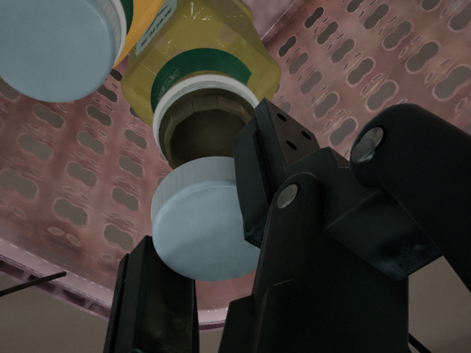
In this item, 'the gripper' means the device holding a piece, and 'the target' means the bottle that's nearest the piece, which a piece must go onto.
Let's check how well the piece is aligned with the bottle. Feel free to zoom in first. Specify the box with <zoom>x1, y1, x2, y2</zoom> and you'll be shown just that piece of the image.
<zoom>80, 100, 300, 320</zoom>
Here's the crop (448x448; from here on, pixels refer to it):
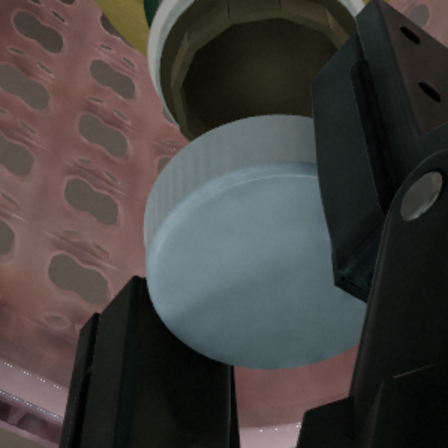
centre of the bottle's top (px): x=268, y=98
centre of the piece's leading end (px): x=273, y=223
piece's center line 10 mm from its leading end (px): x=278, y=264
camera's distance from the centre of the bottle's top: 18.1 cm
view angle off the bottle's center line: 31°
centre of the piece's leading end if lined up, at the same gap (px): x=284, y=196
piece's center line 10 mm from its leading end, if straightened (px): x=279, y=264
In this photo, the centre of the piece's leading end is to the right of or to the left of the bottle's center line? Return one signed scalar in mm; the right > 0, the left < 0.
-2.3
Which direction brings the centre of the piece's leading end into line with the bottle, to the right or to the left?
right
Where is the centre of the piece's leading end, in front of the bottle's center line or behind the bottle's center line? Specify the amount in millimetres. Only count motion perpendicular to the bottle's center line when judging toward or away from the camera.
behind, 4.6 mm
